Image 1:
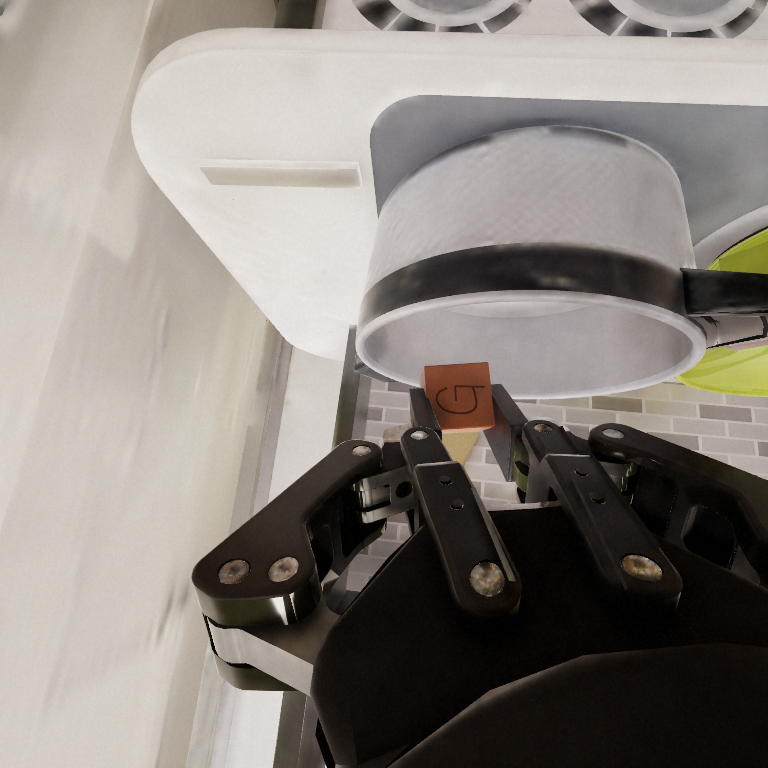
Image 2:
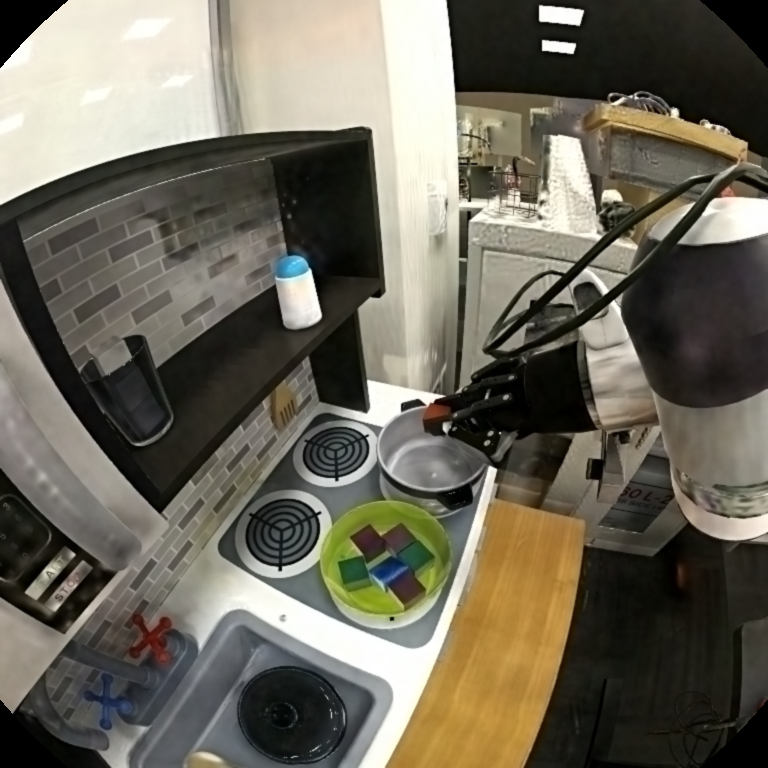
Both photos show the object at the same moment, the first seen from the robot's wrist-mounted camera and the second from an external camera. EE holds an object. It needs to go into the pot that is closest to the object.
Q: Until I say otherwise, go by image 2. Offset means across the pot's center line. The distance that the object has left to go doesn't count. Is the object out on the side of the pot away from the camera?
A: Yes
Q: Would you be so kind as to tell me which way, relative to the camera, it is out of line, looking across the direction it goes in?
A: Away from the camera
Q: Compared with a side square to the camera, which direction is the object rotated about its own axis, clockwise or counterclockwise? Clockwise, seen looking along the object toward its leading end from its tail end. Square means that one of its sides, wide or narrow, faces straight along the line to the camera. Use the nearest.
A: Clockwise
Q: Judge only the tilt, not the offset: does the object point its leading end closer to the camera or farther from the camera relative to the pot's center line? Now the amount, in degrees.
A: 8 degrees farther
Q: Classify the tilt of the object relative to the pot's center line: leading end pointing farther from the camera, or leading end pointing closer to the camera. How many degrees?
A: 8 degrees farther
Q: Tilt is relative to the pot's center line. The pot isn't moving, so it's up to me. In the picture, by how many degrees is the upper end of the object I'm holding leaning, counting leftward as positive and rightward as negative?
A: 5°
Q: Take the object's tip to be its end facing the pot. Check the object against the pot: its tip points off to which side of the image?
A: Right
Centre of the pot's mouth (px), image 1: x=510, y=366
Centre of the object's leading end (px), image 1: x=451, y=370
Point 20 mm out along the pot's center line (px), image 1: x=508, y=415
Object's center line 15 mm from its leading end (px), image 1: x=454, y=407
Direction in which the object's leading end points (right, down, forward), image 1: [-0.06, -0.98, 0.19]
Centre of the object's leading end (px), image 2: x=438, y=426
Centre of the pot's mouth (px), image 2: x=433, y=443
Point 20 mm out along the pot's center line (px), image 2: x=433, y=430
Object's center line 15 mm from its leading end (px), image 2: x=437, y=418
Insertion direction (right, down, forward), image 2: [0.08, 0.79, 0.61]
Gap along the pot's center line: 3 mm
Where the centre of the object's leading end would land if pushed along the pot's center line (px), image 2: x=438, y=428
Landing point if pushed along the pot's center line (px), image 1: x=451, y=362
